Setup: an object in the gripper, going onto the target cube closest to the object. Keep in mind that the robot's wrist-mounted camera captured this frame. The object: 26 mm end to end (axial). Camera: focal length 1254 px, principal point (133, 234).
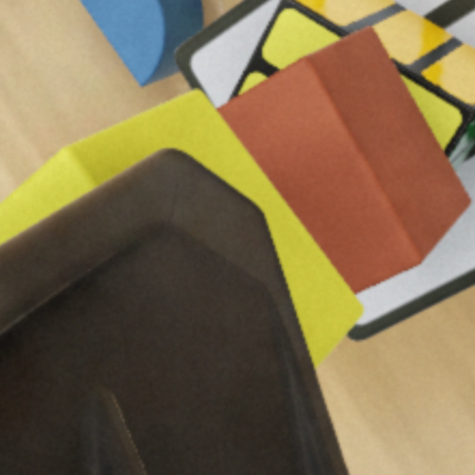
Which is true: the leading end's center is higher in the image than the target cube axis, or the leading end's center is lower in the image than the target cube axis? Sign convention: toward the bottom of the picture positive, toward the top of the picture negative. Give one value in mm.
0
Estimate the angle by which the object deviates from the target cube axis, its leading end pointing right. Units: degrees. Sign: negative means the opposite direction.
-0.2
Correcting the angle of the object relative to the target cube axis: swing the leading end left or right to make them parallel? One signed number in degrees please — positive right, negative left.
0.2
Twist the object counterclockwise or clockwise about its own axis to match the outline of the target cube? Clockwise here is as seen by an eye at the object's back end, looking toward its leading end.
clockwise
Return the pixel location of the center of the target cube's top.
(268, 210)
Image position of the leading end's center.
(187, 269)
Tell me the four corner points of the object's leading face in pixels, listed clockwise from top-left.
(25, 232), (200, 84), (369, 310), (174, 435)
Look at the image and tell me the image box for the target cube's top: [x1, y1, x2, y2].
[124, 53, 425, 353]
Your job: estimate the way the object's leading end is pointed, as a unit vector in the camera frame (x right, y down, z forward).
[0.44, -0.28, 0.85]
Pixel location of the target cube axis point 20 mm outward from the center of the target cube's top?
(195, 264)
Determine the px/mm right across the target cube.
8.5
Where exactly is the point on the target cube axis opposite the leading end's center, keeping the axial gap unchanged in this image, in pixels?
(185, 271)
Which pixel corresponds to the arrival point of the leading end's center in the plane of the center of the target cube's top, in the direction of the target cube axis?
(269, 208)
